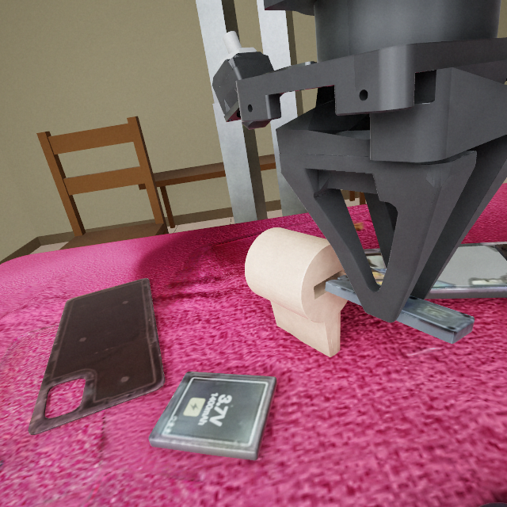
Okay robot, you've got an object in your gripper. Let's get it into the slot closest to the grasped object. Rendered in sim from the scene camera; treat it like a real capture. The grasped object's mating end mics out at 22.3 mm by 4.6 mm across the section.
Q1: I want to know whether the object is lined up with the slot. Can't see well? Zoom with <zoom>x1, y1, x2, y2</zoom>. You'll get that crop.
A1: <zoom>277, 180, 507, 410</zoom>
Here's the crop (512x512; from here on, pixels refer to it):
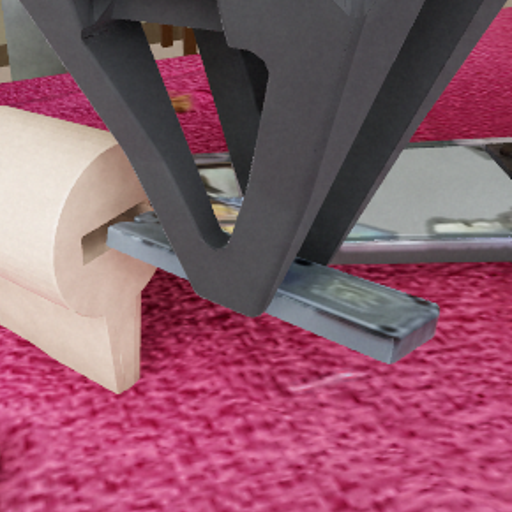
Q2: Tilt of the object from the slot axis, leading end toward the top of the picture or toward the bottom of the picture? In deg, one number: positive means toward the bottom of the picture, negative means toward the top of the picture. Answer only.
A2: -1
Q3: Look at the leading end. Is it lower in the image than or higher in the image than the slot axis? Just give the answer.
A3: Higher
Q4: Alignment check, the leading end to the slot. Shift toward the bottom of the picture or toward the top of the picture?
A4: Down
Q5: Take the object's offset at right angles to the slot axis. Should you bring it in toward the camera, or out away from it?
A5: Out away from it
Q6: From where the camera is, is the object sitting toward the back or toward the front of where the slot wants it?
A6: front
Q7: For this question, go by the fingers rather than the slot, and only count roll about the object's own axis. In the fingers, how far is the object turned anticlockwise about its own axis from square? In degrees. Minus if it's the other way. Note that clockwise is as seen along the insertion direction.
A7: -11
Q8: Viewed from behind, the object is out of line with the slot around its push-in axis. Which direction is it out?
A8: Clockwise
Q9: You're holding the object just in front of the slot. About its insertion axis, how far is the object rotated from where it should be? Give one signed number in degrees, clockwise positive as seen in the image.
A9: +13°
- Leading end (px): (129, 224)
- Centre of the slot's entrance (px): (118, 230)
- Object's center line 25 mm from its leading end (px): (221, 258)
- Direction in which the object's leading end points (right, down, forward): [-0.62, -0.24, 0.75]
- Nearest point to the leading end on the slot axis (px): (131, 234)
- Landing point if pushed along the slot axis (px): (116, 219)
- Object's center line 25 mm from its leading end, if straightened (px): (221, 257)
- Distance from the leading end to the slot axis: 3.0 mm
